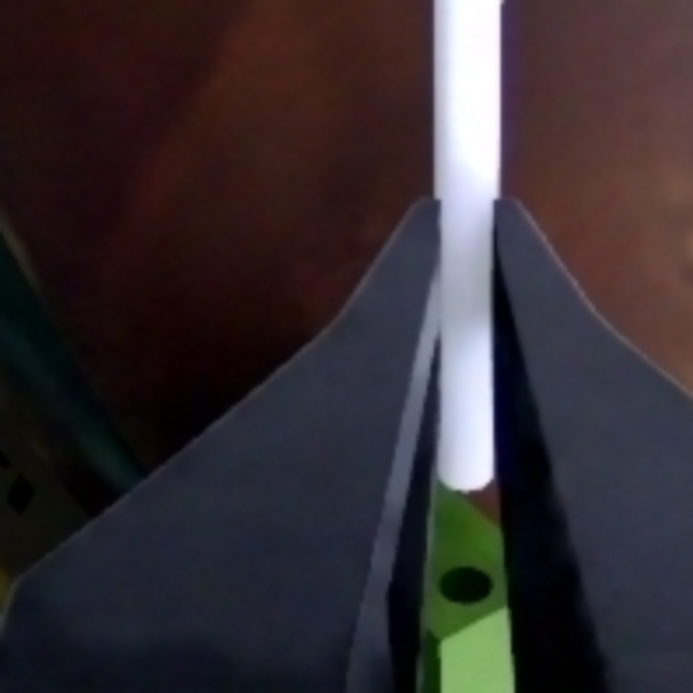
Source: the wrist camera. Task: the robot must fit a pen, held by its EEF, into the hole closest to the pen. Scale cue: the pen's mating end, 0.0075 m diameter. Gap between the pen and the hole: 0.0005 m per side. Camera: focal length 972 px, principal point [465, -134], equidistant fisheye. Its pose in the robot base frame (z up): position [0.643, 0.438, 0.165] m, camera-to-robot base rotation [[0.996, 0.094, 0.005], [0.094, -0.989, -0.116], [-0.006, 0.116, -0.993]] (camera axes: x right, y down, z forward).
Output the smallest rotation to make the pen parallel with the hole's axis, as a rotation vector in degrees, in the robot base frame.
[-1, 0, 0]
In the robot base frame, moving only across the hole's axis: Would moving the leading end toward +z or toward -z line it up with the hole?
-z
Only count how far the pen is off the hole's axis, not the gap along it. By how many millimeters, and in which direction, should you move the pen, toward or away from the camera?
1.6 mm away from the camera
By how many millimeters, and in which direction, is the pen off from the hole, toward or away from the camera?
1.6 mm toward the camera
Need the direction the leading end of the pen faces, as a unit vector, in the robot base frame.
[0.09, -1.00, -0.01]
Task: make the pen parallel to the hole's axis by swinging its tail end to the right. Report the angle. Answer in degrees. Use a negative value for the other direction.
0.3
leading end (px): [465, 473]
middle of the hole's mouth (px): [465, 585]
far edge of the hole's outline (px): [465, 566]
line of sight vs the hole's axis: 41.0 degrees
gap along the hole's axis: 27.2 mm
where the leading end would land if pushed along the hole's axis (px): [464, 592]
